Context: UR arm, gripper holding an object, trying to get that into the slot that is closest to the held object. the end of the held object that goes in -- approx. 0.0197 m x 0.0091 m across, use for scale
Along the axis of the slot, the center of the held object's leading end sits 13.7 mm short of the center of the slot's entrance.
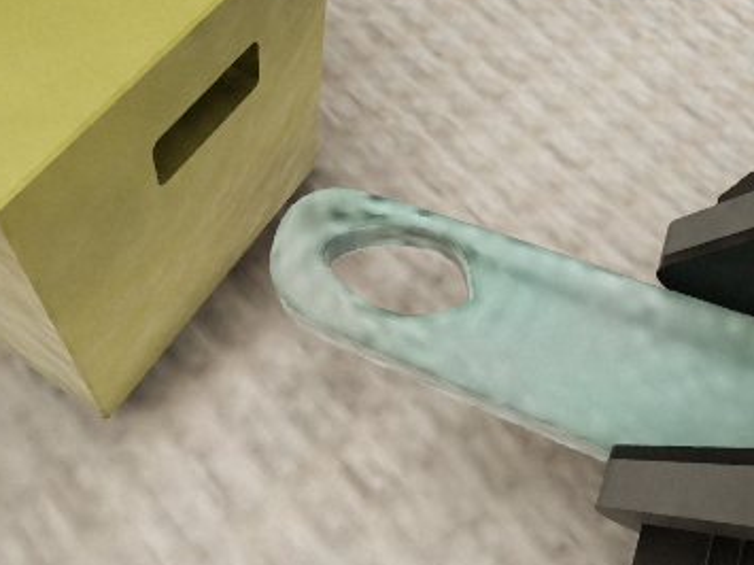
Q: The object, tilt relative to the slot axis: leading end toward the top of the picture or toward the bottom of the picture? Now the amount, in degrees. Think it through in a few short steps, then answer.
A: Leading end at (280, 237)
50 mm back along its center line: (647, 375)
If it were straight, that would be at (617, 446)
The difference has a component of 76.8 px toward the top of the picture
At about 8.3 px/mm, that's 76.8 / 8.3 = 9.3 mm
Its back end leans asin(9.3 / 50) = 11° that way, so its leading end points toward the bottom of the picture
=> Down, 11 deg
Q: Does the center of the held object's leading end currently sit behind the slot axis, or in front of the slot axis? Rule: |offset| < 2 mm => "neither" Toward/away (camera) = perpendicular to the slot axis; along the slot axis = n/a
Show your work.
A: Leading end at (280, 237), slot at (209, 112)
Gap along the axis ≈ 13.7 mm
Pushed straight in, it lands at (198, 185)
Its miss has a component of 30.7 px away from the viewer
Scale that way ≈ 2.91 px/mm
Offset = 30.7 / 2.91 = 10.5 mm
=> Behind
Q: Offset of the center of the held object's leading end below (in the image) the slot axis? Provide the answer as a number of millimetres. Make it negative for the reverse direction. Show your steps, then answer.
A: Leading end at (280, 237), slot at (209, 112)
Gap along the axis ≈ 13.7 mm
Pushed straight in, it lands at (198, 185)
Its miss has a component of 68.6 px toward the bottom of the picture
Scale that way ≈ 7.69 px/mm
Offset = 68.6 / 7.69 = 8.9 mm
=> 8.9
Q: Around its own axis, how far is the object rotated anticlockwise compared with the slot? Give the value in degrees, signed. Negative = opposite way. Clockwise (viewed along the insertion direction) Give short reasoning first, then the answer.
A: Across its leading end, its midline runs from (262, 272) to (297, 203)
Matched to the slot, that would run from (262, 270) to (298, 205)
So it's rolled about 8° anticlockwise
=> 8
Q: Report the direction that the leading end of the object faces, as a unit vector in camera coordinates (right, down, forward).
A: [-0.93, -0.31, 0.18]
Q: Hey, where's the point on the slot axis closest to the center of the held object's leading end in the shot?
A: (298, 165)
